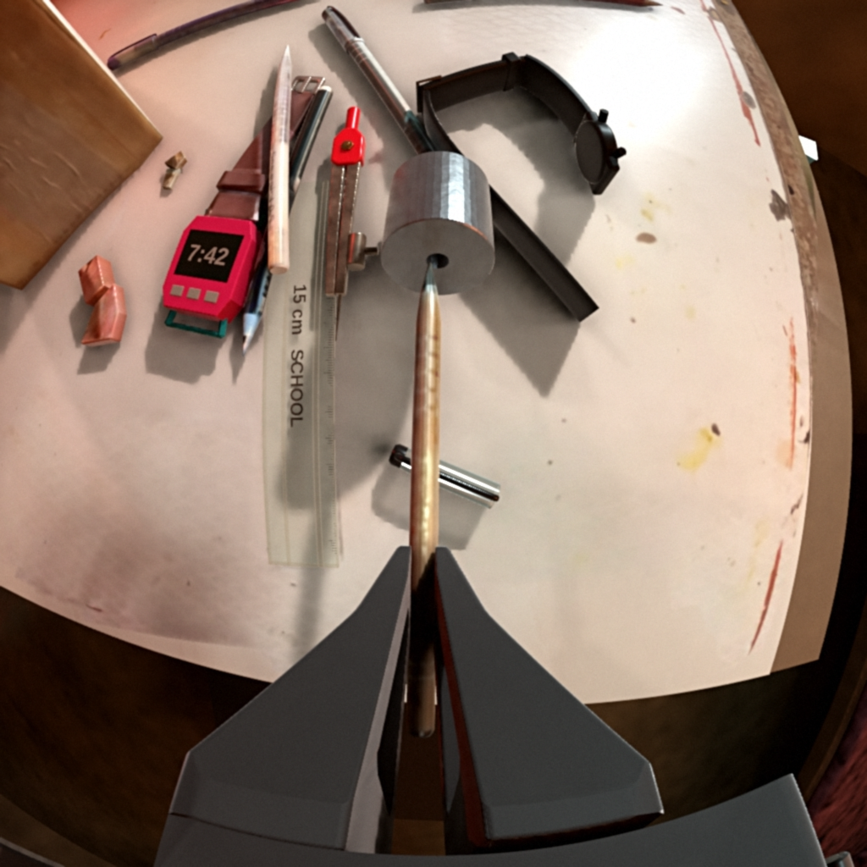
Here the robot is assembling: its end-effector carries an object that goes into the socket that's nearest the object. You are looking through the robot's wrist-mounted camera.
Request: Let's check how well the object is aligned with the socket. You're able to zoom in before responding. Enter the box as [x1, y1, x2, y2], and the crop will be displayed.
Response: [390, 230, 500, 340]
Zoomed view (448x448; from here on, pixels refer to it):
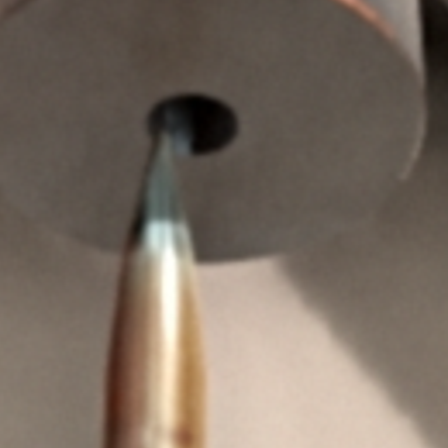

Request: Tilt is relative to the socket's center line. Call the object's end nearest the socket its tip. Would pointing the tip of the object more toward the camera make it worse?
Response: Yes

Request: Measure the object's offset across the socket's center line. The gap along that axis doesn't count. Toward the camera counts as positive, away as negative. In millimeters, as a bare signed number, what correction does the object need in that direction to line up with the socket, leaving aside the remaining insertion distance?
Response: -0.8

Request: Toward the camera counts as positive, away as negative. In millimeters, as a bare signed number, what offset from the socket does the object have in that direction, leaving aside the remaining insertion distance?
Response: 0.8
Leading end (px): (160, 135)
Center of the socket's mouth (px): (192, 125)
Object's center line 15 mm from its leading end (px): (156, 300)
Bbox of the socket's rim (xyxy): [145, 93, 238, 155]
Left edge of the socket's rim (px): (145, 123)
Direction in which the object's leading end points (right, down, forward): [0.02, -0.97, 0.24]
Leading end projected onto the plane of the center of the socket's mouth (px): (161, 117)
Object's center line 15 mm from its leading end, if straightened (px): (153, 287)
